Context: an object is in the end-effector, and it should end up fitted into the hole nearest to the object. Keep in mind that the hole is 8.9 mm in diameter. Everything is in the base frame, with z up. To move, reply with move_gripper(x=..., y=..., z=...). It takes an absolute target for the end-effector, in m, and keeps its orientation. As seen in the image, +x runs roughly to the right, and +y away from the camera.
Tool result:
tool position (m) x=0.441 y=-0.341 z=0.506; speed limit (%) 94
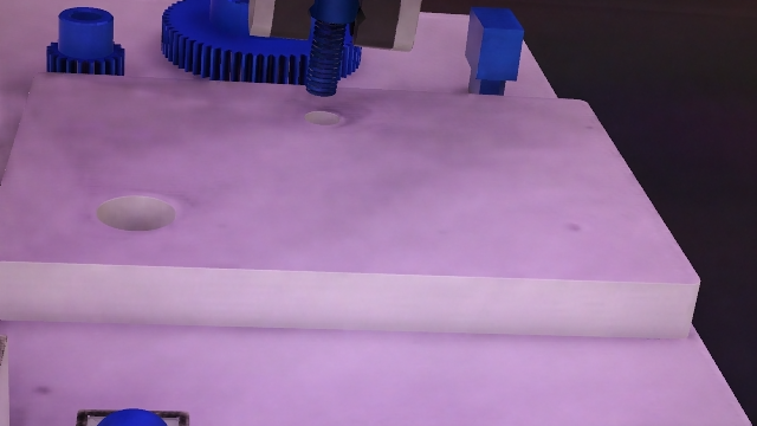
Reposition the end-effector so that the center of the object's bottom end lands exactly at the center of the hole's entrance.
move_gripper(x=0.442, y=-0.344, z=0.500)
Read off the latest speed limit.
94%
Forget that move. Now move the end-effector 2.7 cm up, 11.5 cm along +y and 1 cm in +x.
move_gripper(x=0.451, y=-0.226, z=0.533)
